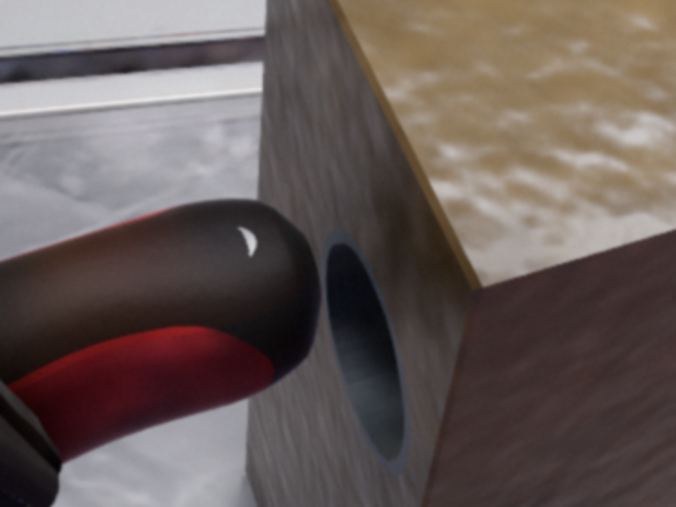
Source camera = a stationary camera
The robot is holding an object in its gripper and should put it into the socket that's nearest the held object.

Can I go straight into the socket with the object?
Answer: No. Tilt the object's back end 3 degrees toward the top of the picture and 5 degrees nearer to the camera, pivoting on its leading end. Shift the object 9.5 mm toward the bottom of the picture and 4.0 mm further from the camera. Then slide it straight in.
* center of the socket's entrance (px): (363,349)
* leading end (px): (311,267)
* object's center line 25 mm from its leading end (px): (54,355)
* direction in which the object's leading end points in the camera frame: [0.89, -0.26, 0.38]
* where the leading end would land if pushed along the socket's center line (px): (349,256)
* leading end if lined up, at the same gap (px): (325,361)
